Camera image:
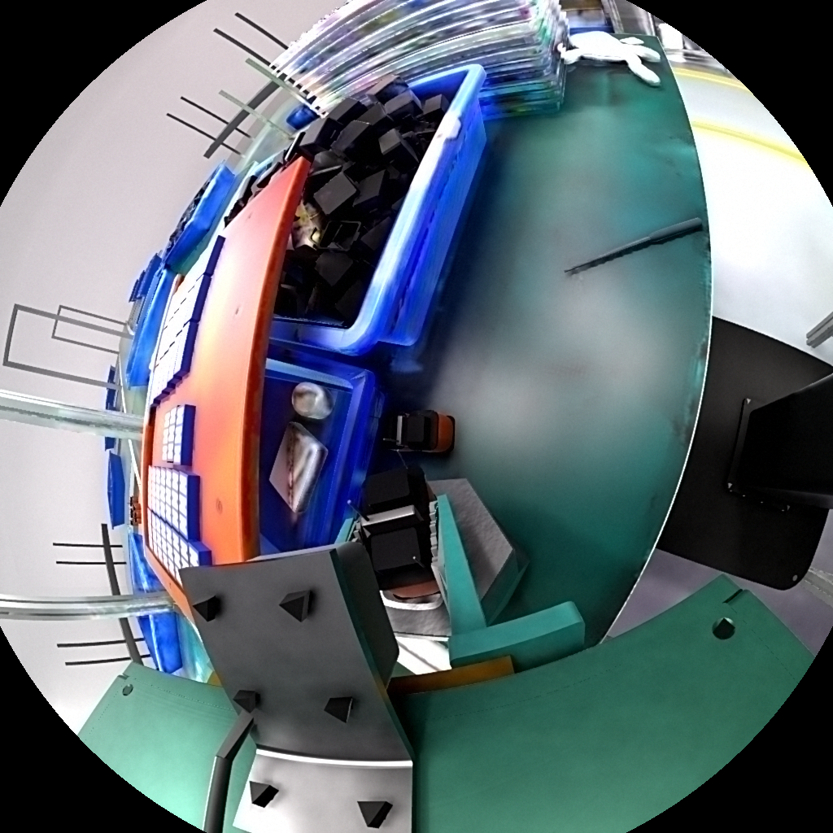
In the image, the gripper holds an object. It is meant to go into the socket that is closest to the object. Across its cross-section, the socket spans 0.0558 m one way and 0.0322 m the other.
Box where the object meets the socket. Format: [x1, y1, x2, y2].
[280, 440, 510, 670]
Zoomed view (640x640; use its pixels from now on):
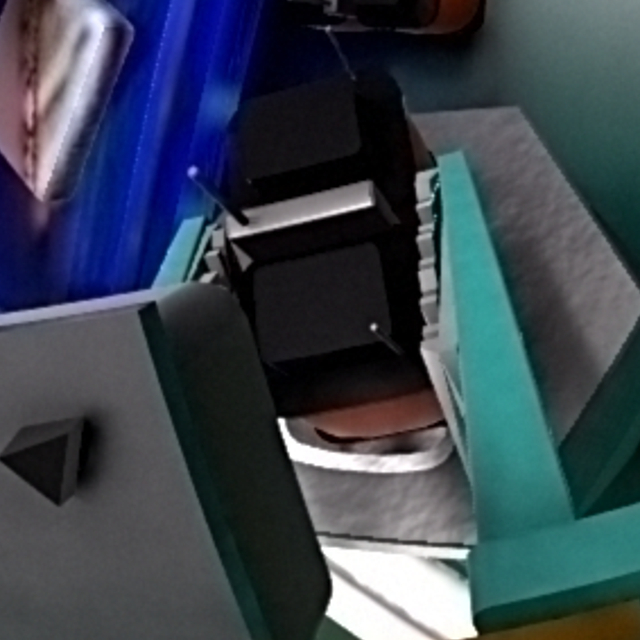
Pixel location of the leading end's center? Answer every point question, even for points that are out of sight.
(379,290)
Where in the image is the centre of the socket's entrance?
(377,310)
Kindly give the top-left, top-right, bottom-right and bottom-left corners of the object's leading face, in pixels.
(285,180), (432,141), (491,416), (319,450)
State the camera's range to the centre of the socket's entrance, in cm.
17.1 cm
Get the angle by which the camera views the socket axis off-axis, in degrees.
26.6
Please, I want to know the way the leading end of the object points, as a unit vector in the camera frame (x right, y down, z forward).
[0.26, 0.63, 0.73]
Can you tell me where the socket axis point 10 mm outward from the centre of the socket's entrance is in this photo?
(360,293)
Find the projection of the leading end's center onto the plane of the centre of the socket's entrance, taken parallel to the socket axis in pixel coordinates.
(398,311)
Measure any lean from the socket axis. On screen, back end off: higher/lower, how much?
Lower, 3.1°
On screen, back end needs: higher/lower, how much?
Higher, 3.1°
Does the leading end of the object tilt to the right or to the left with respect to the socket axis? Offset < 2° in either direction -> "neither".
left
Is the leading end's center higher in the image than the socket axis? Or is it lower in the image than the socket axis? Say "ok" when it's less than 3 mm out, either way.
ok
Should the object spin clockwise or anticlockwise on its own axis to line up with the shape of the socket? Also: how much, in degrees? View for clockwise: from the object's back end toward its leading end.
15.1° clockwise
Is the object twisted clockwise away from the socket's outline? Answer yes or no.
No
